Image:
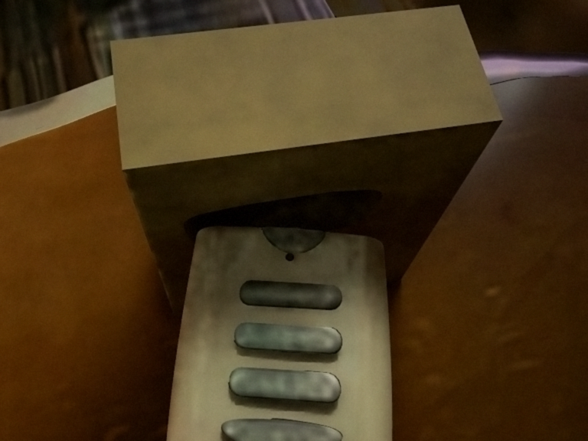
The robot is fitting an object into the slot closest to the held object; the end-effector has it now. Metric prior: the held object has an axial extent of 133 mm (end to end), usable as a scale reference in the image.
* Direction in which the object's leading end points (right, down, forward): [0.04, -0.90, 0.43]
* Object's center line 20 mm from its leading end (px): (285, 314)
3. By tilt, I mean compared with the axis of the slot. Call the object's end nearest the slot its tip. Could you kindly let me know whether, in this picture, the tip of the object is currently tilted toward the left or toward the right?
The tip is tilted toward the right.
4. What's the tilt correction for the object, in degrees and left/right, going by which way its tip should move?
13° left
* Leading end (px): (289, 242)
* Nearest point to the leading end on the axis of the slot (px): (288, 241)
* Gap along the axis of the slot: 6.5 mm
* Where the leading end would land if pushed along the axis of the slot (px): (285, 220)
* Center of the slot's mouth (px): (284, 219)
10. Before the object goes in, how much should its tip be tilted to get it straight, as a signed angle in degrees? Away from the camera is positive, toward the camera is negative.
-2°
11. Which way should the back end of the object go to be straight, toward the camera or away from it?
Away from the camera, by 2°.
